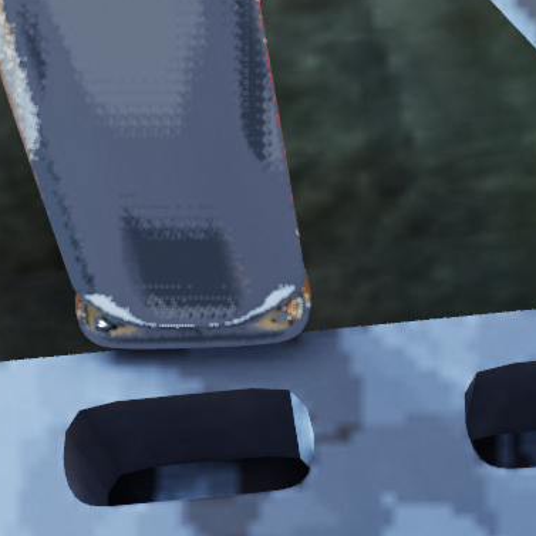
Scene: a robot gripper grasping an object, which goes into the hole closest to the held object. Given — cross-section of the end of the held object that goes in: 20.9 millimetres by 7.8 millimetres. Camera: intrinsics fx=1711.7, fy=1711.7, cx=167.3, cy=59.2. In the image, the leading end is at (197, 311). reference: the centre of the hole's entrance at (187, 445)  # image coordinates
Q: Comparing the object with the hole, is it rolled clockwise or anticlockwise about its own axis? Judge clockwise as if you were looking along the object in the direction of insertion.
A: clockwise

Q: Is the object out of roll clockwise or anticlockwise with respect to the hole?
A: clockwise

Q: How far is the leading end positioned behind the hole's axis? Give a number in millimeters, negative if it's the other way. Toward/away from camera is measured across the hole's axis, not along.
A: 10.8

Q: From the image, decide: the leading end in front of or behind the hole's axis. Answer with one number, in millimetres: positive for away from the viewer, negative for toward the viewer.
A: 10.8

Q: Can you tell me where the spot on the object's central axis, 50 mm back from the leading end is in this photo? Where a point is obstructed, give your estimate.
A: (138, 81)

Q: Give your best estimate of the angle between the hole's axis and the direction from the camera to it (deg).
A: 14°

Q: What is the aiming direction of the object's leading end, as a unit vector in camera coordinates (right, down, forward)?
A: [0.09, 0.43, 0.90]

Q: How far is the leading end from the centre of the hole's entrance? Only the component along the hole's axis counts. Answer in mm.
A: Unclear when looking along the axis: roughly 0 to 4 mm. A look from the side would settle it.

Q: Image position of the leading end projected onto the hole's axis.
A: (185, 441)

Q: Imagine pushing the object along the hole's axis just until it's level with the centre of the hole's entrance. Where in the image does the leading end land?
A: (198, 317)
